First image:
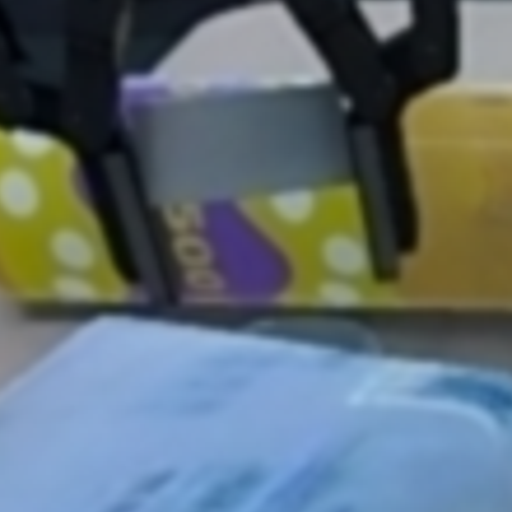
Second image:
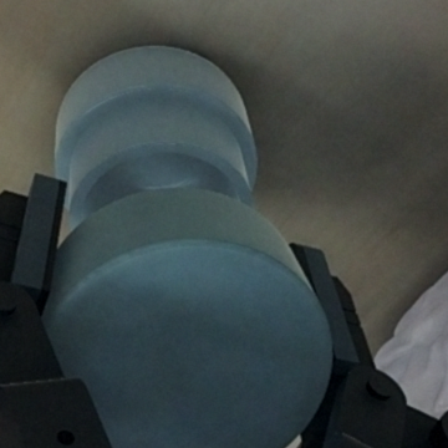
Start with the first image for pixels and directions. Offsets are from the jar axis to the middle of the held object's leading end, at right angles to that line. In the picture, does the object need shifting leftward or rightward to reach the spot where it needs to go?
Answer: It needs shifting rightward.
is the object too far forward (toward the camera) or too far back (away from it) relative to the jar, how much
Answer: too far back, 5.1 mm
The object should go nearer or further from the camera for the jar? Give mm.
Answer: Nearer, 5.1 mm.
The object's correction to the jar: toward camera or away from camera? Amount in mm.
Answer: Toward camera, 5.1 mm.
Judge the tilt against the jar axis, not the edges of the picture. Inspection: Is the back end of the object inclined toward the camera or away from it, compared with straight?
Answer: The back end is inclined 14° away from the camera.
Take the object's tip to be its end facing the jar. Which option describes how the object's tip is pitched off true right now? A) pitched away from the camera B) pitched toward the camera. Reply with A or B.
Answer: B
